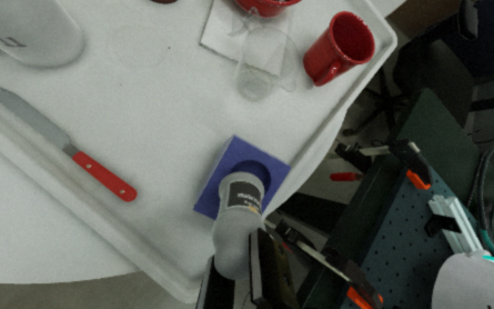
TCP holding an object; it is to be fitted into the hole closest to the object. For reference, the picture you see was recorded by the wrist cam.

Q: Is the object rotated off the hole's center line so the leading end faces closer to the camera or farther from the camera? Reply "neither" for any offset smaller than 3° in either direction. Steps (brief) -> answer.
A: Leading end at (241, 190)
50 mm back along its center line: (238, 237)
If it were straight, that would be at (244, 223)
The difference has a component of 14.1 px farther from the camera
At about 1.28 px/mm, that's 14.1 / 1.28 = 11.0 mm
Its rear end leans asin(11.0 / 50) = 13° that way, so its leading end points closer to the camera
So: Closer
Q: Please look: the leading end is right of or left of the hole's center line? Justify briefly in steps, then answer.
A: Leading end at (241, 190), hole at (249, 181)
Gap along the axis ≈ 24.3 mm
Pushed straight in, it lands at (240, 180)
Its miss has a component of 8.5 px left
Scale that way ≈ 0.89 px/mm
Offset = 8.5 / 0.89 = 9.6 mm
So: Left
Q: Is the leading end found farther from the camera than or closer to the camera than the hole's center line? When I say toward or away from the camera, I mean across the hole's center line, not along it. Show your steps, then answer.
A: Leading end at (241, 190), hole at (249, 181)
Gap along the axis ≈ 24.3 mm
Pushed straight in, it lands at (240, 180)
Its miss has a component of 1.9 px closer to the camera
Scale that way ≈ 0.84 px/mm
Offset = 1.9 / 0.84 = 2.3 mm
So: Closer
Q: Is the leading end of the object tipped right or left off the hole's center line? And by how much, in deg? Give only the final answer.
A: Right, 6°
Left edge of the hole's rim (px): (227, 184)
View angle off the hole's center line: 23°
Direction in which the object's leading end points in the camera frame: [0.02, -0.41, 0.91]
